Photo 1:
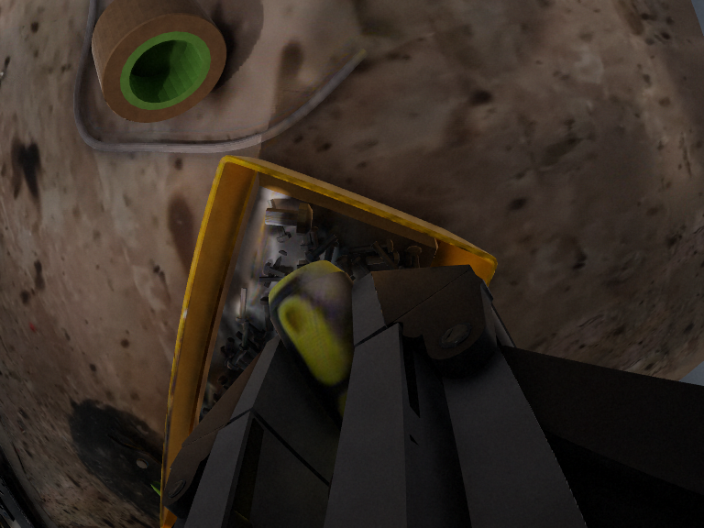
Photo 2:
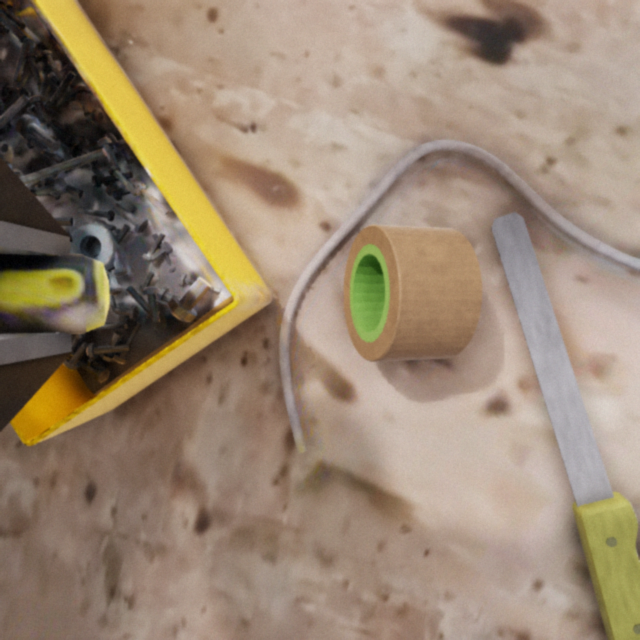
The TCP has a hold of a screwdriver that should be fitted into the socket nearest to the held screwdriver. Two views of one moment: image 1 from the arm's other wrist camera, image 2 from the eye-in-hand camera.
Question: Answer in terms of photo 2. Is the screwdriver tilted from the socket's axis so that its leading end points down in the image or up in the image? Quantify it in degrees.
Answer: 0 degrees
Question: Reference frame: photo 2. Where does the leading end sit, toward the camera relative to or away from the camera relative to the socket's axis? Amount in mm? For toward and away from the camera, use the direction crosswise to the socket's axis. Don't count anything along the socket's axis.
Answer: 13.9 mm away
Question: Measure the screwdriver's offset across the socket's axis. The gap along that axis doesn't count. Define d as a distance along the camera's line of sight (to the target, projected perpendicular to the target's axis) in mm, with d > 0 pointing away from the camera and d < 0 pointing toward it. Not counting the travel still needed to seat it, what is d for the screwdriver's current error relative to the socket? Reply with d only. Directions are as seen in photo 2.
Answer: 13.9
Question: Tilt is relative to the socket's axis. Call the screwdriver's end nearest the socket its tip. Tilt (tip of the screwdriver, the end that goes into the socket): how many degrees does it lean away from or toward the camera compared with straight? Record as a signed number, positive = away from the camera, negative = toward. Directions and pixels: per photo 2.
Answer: 5°
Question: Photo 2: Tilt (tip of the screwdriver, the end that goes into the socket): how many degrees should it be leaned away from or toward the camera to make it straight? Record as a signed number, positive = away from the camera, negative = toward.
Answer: -5°
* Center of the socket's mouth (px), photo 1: [166, 72]
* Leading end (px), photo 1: [297, 276]
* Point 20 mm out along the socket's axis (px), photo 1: [184, 107]
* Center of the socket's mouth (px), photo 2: [367, 293]
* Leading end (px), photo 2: [108, 294]
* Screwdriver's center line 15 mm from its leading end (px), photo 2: [53, 294]
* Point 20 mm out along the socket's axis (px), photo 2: [310, 293]
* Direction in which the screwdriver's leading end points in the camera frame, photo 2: [0.91, -0.02, 0.41]
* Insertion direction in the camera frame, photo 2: [0.95, -0.02, 0.32]
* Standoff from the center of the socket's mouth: 80.4 mm
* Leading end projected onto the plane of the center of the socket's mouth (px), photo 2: [352, 293]
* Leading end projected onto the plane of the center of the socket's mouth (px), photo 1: [188, 91]
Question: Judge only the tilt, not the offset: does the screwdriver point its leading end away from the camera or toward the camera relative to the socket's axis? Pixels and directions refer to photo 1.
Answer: Away
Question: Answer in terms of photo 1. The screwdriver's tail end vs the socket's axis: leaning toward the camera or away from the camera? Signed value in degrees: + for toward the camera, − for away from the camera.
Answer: 5
